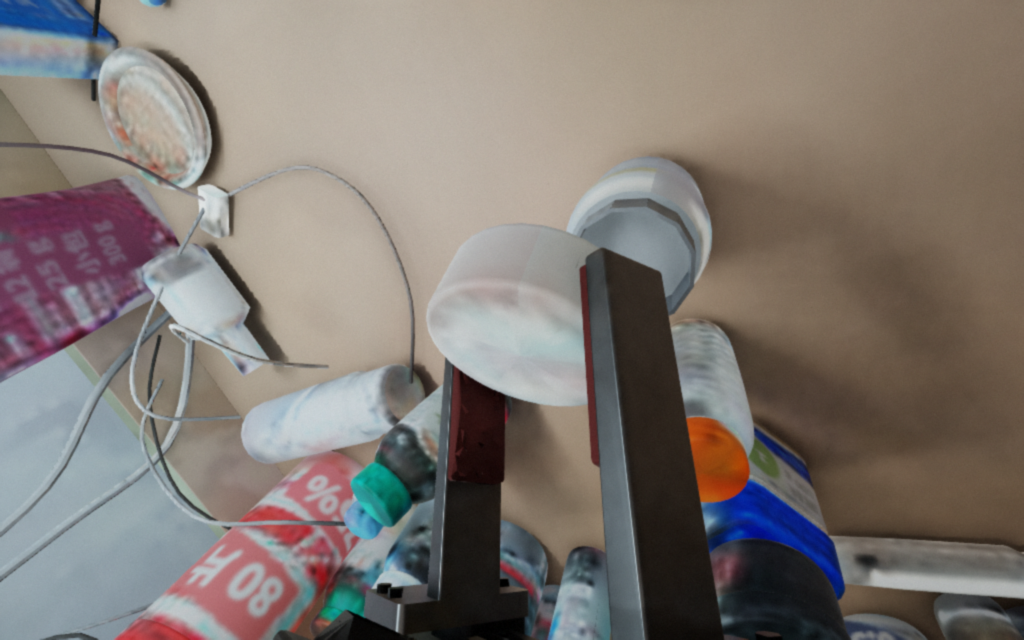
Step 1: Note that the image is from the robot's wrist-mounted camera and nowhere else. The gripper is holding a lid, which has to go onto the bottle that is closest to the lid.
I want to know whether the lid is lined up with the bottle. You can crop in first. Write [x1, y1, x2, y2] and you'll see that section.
[340, 0, 740, 400]
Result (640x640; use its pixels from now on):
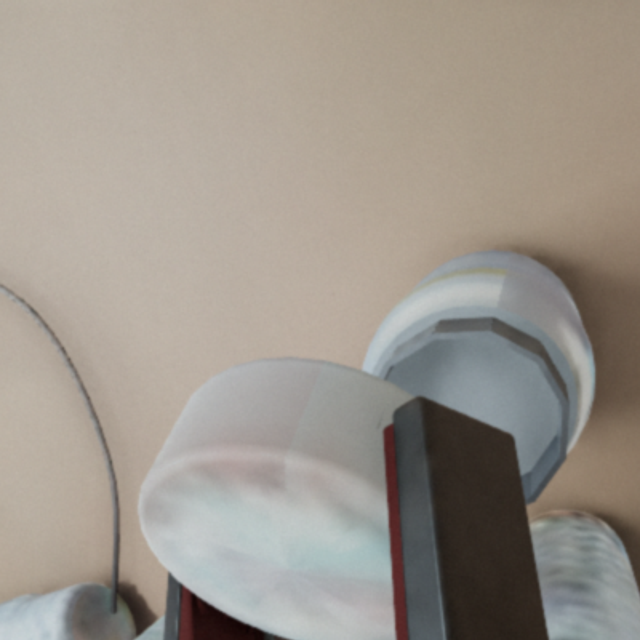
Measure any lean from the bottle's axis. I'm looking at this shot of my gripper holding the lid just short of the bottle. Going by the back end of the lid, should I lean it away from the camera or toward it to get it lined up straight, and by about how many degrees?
Toward the camera, 26°
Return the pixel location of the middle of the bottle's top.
(460, 433)
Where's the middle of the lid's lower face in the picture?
(323, 473)
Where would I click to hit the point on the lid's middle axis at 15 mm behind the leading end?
(298, 543)
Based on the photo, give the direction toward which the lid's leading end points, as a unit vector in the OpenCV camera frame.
[0.30, -0.77, 0.56]
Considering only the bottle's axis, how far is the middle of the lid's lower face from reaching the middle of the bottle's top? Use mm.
47.1 mm
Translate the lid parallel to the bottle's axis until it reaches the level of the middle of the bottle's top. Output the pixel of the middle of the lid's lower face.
(375, 397)
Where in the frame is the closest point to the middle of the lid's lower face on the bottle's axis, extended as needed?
(437, 522)
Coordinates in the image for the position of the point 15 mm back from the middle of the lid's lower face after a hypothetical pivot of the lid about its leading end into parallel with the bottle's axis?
(299, 509)
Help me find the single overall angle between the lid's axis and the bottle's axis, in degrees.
27°
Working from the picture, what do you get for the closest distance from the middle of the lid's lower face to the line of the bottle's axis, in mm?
20.6 mm
